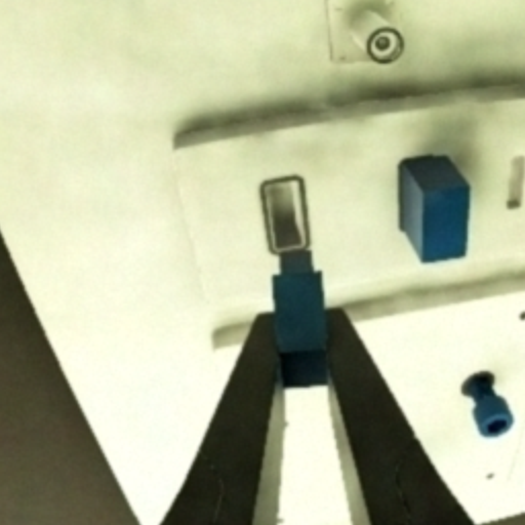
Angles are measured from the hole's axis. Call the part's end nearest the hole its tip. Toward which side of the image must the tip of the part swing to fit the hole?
Left
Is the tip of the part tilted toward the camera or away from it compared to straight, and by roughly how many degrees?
Away from the camera, 2°
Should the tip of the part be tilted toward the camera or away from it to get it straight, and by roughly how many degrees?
Toward the camera, 2°
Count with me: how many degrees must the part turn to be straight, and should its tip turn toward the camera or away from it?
2 degrees, toward the camera.
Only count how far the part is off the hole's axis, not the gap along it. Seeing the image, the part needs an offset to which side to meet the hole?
The right
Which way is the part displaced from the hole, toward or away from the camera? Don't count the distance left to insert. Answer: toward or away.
toward
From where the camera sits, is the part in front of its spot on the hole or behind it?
in front
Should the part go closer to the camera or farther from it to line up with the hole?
Farther
